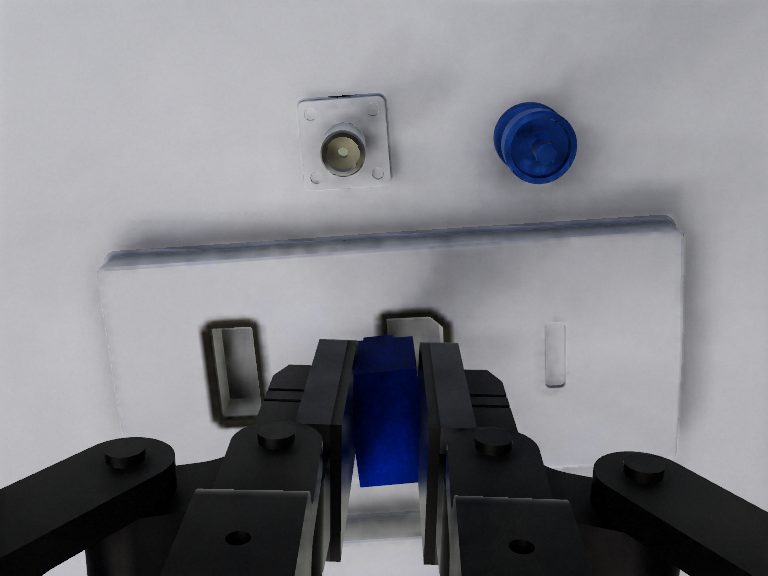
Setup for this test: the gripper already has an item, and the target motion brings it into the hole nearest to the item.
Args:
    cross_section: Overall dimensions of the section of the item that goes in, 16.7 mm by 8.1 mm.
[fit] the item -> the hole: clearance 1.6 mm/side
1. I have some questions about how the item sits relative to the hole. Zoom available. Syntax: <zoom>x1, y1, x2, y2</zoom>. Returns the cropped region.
<zoom>270, 280, 460, 470</zoom>
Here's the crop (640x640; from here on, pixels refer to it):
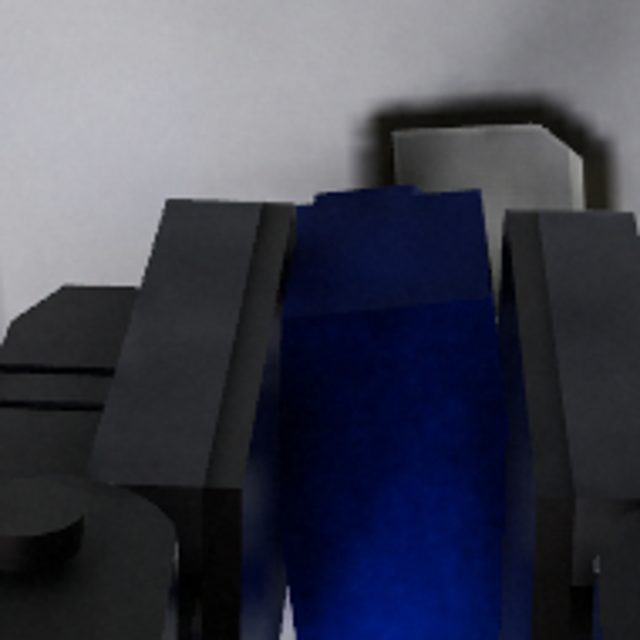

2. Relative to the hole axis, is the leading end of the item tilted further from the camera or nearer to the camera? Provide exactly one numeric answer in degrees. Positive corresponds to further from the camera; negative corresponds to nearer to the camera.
1.4

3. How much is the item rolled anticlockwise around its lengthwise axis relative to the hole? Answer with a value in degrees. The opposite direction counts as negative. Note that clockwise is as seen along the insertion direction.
2.5

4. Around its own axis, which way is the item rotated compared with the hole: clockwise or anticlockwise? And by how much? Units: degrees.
Anticlockwise, 2.5 degrees

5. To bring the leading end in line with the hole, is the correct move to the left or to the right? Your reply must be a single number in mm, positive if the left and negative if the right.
-6

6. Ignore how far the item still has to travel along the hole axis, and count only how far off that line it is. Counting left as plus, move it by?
-6 mm

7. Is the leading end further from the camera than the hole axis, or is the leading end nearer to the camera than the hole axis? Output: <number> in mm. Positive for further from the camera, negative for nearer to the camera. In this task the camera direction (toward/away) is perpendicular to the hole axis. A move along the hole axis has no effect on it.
-1

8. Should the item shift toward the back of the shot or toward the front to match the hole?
Toward the back

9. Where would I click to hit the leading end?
x=396, y=320

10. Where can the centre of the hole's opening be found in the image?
x=496, y=281

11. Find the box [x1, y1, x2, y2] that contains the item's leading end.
[314, 183, 473, 456]

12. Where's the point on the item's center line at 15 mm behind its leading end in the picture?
x=397, y=421

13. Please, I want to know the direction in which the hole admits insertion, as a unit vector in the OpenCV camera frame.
[-0.01, -0.29, 0.96]

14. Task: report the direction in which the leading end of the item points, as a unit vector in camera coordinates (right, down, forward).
[0.00, -0.27, 0.96]

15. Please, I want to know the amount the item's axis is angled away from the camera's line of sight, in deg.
21.0 degrees

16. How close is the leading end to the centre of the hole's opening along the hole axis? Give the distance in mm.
7 mm

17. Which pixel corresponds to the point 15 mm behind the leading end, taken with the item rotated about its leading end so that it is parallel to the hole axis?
x=399, y=427

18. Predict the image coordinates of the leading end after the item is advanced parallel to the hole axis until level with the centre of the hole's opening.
x=395, y=278

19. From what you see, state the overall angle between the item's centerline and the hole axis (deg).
1.5 degrees
